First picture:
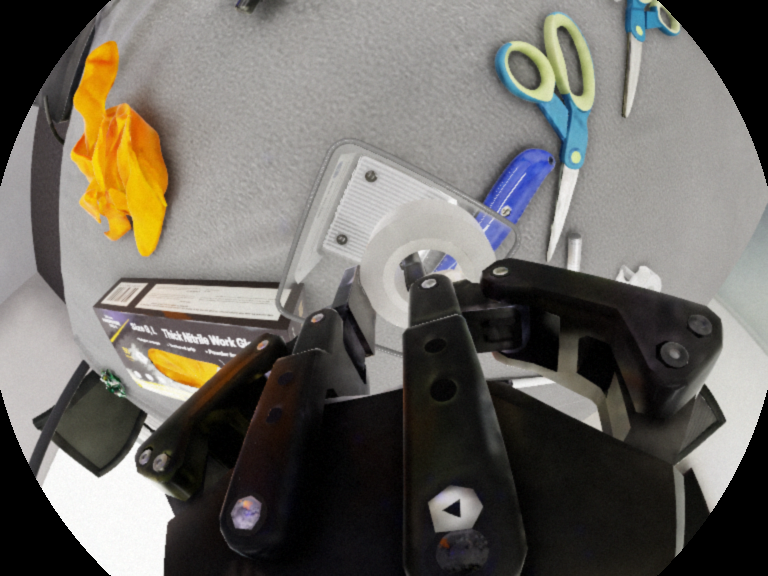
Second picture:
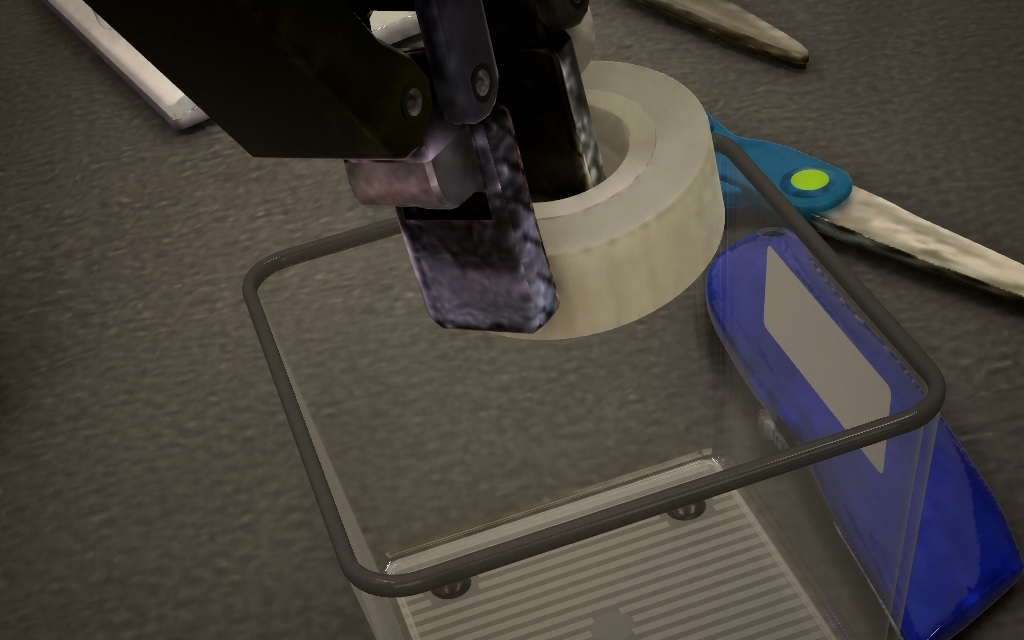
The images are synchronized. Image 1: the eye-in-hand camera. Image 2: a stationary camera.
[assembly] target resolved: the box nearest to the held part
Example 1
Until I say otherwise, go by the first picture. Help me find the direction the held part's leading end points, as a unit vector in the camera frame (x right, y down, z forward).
[0.11, -0.56, 0.82]
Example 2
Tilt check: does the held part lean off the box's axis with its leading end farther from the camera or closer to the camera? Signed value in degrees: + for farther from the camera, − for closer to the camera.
0
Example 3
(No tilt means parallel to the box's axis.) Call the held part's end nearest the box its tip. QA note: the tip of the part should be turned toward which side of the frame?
Left
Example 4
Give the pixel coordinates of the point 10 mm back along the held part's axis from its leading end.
(428, 269)
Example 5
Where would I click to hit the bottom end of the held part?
(428, 257)
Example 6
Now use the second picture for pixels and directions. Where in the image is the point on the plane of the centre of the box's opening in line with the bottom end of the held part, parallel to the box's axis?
(577, 260)
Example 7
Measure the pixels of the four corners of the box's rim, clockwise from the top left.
(244, 265), (712, 127), (950, 394), (364, 587)
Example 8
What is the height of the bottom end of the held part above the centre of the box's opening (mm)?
5.3
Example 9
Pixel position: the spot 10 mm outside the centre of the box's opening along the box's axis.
(556, 276)
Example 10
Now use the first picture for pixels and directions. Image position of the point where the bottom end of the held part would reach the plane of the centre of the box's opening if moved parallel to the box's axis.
(426, 252)
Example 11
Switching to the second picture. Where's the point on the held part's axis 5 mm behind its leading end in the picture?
(568, 214)
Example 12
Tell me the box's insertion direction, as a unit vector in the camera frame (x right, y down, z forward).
[0.15, 0.80, 0.58]
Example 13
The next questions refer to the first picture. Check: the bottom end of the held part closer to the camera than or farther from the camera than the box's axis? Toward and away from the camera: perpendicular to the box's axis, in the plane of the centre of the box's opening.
closer
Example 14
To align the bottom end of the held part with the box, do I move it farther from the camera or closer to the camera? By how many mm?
8.2 mm farther
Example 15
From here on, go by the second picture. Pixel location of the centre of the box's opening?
(563, 323)
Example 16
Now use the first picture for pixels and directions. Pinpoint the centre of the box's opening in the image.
(392, 274)
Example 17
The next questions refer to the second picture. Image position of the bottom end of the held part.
(574, 235)
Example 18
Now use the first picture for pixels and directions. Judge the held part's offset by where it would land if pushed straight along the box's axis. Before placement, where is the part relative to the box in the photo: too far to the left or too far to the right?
It's too far to the right.
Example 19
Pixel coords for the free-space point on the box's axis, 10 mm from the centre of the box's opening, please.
(393, 286)
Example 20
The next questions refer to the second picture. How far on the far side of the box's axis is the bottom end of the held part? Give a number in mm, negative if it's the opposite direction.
18.8
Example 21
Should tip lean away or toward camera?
toward
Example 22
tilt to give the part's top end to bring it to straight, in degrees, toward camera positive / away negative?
-6°
